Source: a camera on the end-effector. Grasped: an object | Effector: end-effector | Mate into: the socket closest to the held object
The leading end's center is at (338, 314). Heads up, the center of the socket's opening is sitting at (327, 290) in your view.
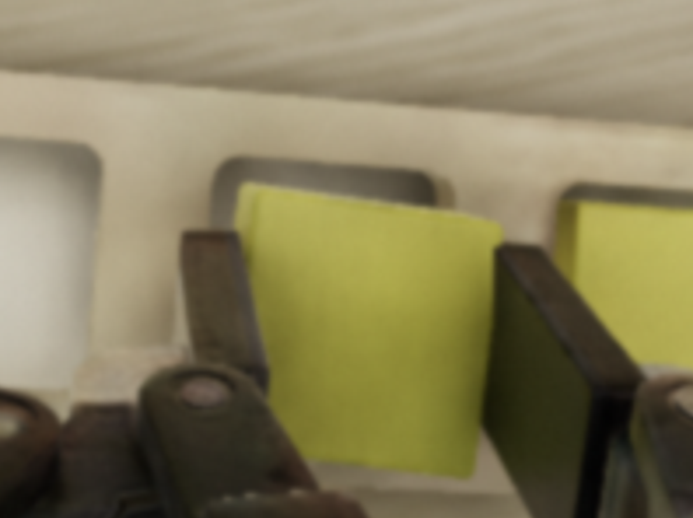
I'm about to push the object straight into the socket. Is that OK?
Not yet. Turn the object 3 degrees counterclockwise, as seen from its back end. Then guide it straight in.
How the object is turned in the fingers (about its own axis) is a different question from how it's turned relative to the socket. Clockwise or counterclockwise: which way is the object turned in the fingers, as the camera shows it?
clockwise
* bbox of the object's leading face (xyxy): [206, 181, 466, 447]
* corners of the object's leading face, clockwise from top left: (239, 181), (466, 213), (437, 447), (206, 417)
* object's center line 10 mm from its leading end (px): (354, 326)
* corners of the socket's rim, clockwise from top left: (213, 153), (457, 172), (441, 427), (193, 412)
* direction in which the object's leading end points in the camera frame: [-0.09, 0.09, 0.99]
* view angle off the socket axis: 14 degrees
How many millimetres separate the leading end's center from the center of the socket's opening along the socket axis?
Hard to tell from nearly end-on: probably 6 to 26 mm. A side view would help.
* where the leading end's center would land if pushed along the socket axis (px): (315, 298)
